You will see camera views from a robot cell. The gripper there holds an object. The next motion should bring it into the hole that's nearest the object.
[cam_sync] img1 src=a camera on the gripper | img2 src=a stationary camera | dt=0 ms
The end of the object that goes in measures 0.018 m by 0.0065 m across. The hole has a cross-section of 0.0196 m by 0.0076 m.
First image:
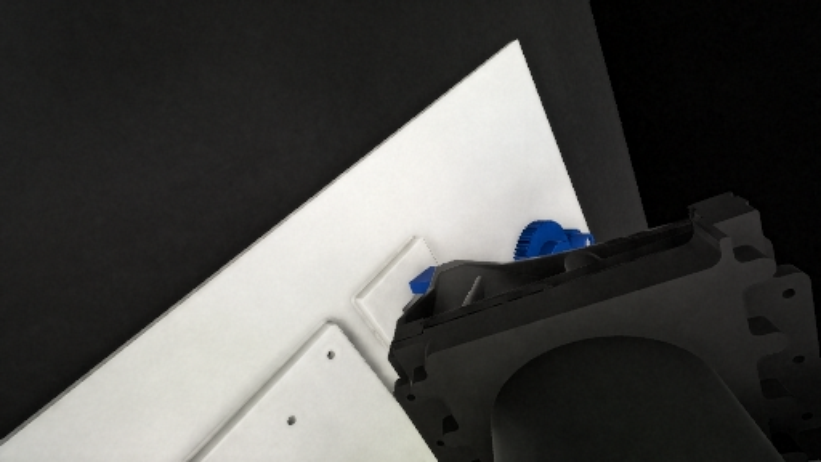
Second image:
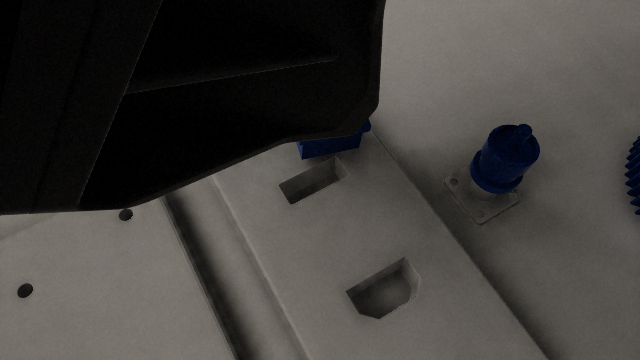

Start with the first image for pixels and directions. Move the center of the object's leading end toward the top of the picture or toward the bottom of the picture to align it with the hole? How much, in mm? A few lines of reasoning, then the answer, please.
Leading end at (421, 279), hole at (417, 302)
Gap along the axis ≈ 0.8 mm
Pushed straight in, it lands at (420, 279)
Its miss has a component of 22.8 px toward the top of the picture
Scale that way ≈ 1.9 px/mm
Offset = 22.8 / 1.9 = 12.0 mm
So: 12.0 mm down
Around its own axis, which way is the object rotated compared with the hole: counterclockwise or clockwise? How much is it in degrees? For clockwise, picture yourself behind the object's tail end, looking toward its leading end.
13° clockwise
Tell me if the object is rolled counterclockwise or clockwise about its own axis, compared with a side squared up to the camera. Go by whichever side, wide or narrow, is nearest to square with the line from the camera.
Counterclockwise
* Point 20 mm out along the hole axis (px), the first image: (443, 307)
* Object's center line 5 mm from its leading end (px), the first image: (428, 279)
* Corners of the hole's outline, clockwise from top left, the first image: (424, 284), (430, 294), (409, 320), (402, 310)
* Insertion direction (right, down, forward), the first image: [-0.64, 0.00, 0.77]
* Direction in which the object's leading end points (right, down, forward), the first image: [-0.69, 0.05, 0.73]
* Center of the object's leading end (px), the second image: (327, 145)
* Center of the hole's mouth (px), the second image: (314, 179)
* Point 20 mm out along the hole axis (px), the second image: (313, 142)
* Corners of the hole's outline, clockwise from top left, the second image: (278, 184), (336, 155), (349, 174), (290, 205)
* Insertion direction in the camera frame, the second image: [0.00, 0.47, 0.88]
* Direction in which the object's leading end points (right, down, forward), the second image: [-0.07, 0.51, 0.86]
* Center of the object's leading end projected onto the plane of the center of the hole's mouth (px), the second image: (327, 146)
